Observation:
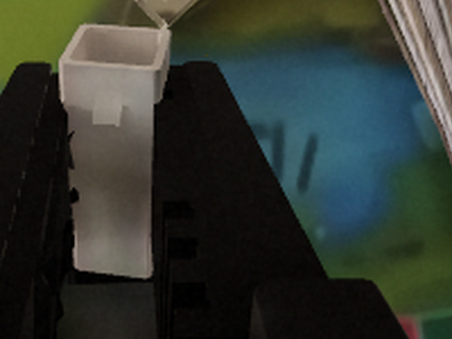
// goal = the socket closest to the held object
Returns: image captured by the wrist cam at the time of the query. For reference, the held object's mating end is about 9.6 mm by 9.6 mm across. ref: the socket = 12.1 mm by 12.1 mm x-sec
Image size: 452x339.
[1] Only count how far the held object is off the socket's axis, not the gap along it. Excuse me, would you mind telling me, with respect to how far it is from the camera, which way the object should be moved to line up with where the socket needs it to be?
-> Farther from the camera

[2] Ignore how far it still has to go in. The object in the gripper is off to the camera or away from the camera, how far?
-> To the camera, 2.2 mm.

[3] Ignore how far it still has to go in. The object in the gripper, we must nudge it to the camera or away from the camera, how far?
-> Away from the camera, 2.2 mm.

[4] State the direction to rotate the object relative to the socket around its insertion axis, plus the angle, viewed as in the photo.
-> counterclockwise, 11°

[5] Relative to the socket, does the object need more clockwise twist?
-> No.

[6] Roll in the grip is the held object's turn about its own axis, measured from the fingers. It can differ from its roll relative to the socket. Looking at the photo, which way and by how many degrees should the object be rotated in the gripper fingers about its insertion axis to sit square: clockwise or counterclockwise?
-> counterclockwise, 10°

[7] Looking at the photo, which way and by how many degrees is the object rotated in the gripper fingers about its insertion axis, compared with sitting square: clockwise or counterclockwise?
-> clockwise, 10°

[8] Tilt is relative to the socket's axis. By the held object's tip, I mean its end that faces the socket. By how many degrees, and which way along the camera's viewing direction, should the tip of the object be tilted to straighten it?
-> 17° toward the camera

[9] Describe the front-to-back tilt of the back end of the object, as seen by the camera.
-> Leaning toward the camera

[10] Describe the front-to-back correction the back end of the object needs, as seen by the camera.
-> Leaning away from the camera
